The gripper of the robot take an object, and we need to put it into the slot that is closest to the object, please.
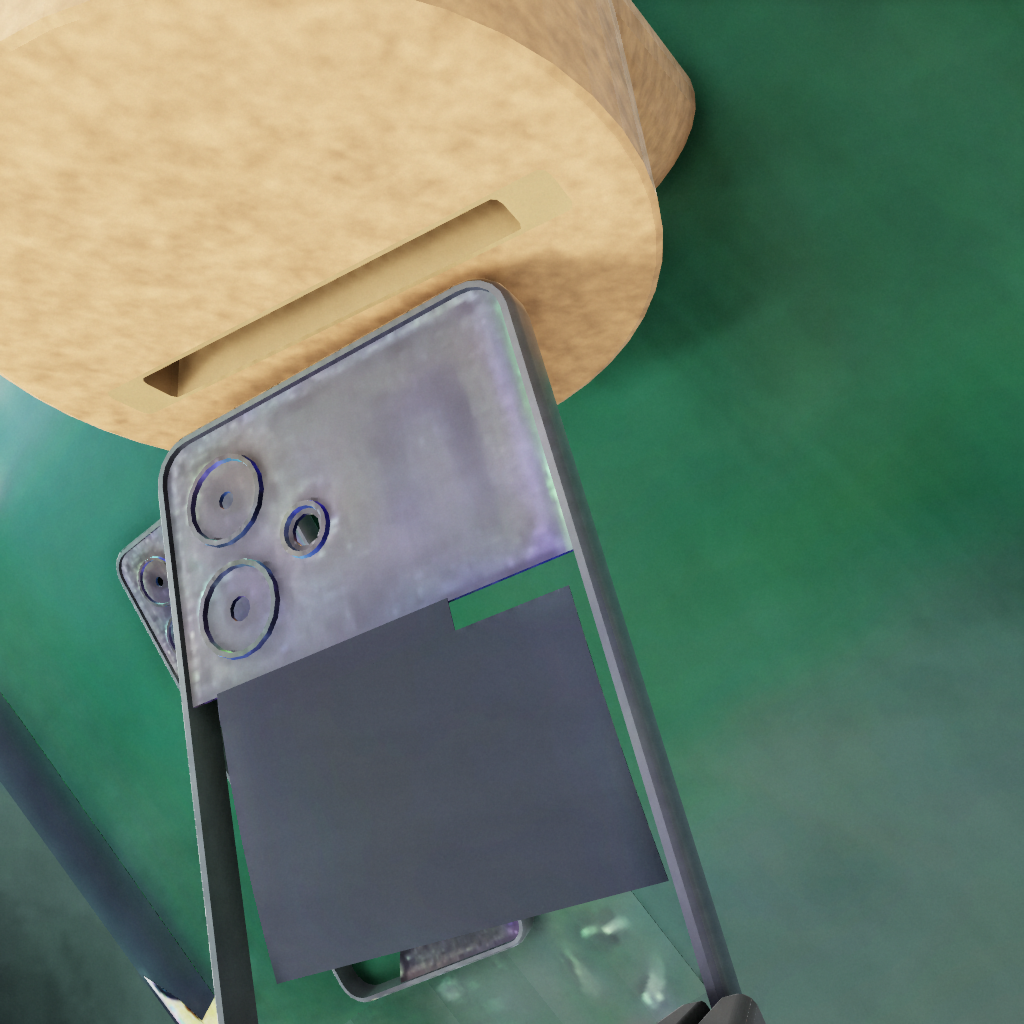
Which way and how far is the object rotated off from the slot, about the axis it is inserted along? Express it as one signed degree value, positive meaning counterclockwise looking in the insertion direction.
-3°

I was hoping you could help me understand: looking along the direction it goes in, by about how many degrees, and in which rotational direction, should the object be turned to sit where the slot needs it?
3° counterclockwise

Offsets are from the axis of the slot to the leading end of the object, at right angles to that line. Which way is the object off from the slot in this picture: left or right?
right

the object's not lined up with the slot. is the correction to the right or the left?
to the left

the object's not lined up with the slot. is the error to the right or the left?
to the right

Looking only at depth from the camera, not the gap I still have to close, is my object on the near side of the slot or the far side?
It's on the far side.

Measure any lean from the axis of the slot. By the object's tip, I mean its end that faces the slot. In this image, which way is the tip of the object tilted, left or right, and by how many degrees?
Left, 9 degrees

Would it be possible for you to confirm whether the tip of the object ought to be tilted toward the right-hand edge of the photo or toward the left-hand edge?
It ought to be tilted toward the right-hand edge.
